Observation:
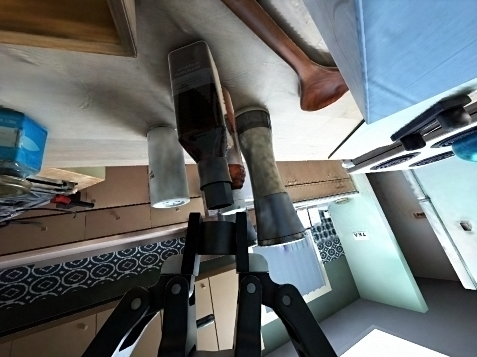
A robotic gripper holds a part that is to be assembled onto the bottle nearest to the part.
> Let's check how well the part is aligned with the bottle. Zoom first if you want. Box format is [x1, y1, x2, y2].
[180, 170, 280, 270]
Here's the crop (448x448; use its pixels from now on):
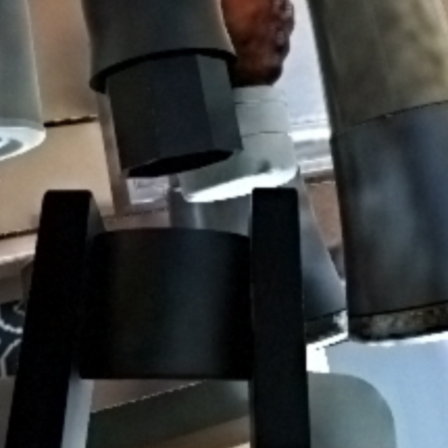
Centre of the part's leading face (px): (175, 241)
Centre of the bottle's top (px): (180, 164)
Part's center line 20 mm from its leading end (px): (168, 377)
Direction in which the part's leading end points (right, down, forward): [0.01, -0.92, 0.40]
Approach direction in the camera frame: [-0.21, -0.93, 0.29]
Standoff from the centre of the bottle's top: 12.2 mm
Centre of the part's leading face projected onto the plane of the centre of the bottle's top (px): (162, 166)
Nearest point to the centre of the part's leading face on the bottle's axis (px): (193, 238)

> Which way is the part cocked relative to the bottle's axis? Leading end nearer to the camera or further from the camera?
Further

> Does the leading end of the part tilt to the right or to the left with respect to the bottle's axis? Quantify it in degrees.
Right, 13 deg
